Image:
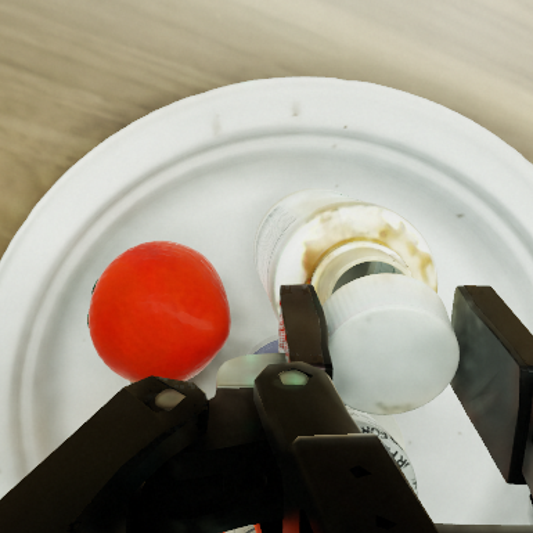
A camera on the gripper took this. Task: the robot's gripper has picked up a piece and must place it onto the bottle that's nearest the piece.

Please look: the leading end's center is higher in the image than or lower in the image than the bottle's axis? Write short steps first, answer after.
Leading end at x=380, y=328, bottle at x=372, y=302
Gap along the axis ≈ 20.8 mm
Pushed straight on, it lands at x=360, y=307
Its miss has a component of 5.1 px toward the bottom of the picture
Scale that way ≈ 4.33 px/mm
Offset = 5.1 / 4.33 = 1.2 mm
Answer: Lower
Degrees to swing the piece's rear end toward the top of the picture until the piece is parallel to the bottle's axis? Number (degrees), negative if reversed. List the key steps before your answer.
Leading end at x=380, y=328
10 mm back along its center line: x=389, y=359
If it were straight, that would be at x=391, y=341
The difference has a component of 19.4 px toward the bottom of the picture
At about 5.11 px/mm, that's 19.4 / 5.11 = 3.8 mm
Its rear end leans asin(3.8 / 10) = 22° that way, so its leading end points toward the top of the picture
Answer: 22
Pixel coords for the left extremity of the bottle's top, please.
x=325, y=302
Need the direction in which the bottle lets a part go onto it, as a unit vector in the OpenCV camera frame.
[0.01, -0.12, 0.99]
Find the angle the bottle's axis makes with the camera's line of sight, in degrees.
16 degrees
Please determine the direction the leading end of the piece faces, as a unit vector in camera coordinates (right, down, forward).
[0.01, -0.49, 0.87]
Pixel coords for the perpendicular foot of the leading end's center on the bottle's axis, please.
x=393, y=323
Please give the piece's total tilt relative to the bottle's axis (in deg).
22 degrees
